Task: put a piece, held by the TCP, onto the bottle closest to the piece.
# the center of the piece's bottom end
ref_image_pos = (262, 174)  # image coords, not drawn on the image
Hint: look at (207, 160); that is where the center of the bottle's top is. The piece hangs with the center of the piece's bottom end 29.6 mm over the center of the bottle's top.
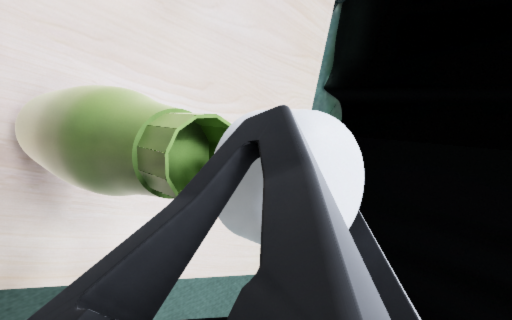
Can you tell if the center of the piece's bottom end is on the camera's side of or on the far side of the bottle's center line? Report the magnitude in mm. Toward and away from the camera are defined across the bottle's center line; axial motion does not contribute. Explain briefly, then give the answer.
Leading end at (262, 174), bottle at (207, 160)
Gap along the axis ≈ 29.6 mm
Pushed straight on, it lands at (212, 163)
Its miss has a component of 5.2 px away from the camera
Scale that way ≈ 2.08 px/mm
Offset = 5.2 / 2.08 = 2.5 mm
Final answer: Far side, 2.5 mm

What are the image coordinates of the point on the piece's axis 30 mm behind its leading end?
(336, 189)

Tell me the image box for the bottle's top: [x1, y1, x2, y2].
[164, 113, 243, 207]

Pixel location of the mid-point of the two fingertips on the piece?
(304, 163)

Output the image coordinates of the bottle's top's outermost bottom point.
(196, 207)

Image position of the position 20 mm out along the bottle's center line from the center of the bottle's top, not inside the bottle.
(239, 167)

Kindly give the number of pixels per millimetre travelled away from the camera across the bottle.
2.1

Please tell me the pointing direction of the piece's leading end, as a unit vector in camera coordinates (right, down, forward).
[-0.67, -0.11, 0.73]
